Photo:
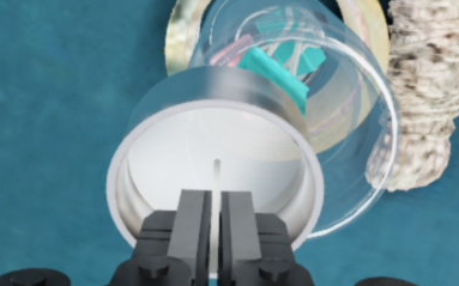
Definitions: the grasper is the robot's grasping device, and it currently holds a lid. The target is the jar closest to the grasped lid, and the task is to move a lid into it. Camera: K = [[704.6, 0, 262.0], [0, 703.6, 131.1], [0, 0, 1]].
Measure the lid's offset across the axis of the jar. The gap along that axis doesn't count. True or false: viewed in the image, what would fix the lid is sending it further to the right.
True
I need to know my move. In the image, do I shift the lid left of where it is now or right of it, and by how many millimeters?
Right of it, 19 mm
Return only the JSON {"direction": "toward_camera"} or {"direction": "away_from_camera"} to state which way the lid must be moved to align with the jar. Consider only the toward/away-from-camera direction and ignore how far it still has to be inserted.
{"direction": "away_from_camera"}
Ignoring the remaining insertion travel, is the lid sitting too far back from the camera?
No.
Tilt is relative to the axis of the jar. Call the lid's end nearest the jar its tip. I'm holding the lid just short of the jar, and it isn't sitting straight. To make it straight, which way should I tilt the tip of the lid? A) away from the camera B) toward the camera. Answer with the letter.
A
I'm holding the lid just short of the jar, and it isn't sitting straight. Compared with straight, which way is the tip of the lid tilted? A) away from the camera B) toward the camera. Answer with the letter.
B
